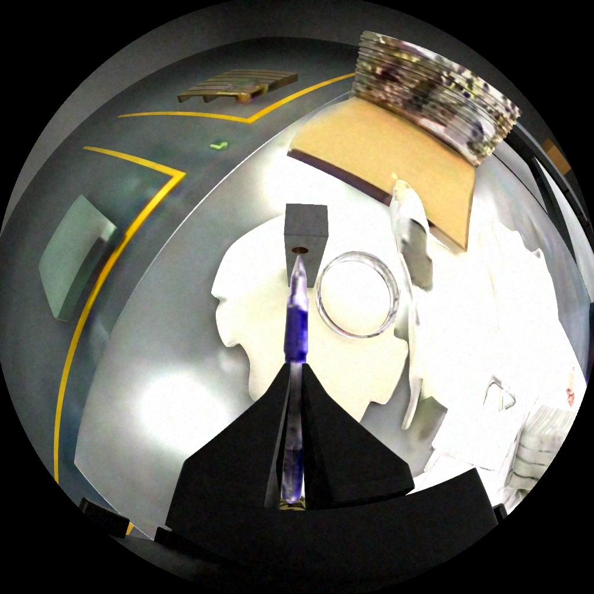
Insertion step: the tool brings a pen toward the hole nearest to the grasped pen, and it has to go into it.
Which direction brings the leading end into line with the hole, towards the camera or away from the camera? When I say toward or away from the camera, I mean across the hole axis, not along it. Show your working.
Leading end at [299, 256], hole at [300, 250]
Gap along the axis ≈ 5.3 mm
Pushed straight in, it lands at [299, 248]
Its miss has a component of 2.4 px towards the camera
Scale that way ≈ 0.76 px/mm
Offset = 2.4 / 0.76 = 3.2 mm
=> Away

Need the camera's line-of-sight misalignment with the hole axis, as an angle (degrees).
63°

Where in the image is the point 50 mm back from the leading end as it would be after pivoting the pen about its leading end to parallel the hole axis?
[296, 342]

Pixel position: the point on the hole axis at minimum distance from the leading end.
[299, 258]
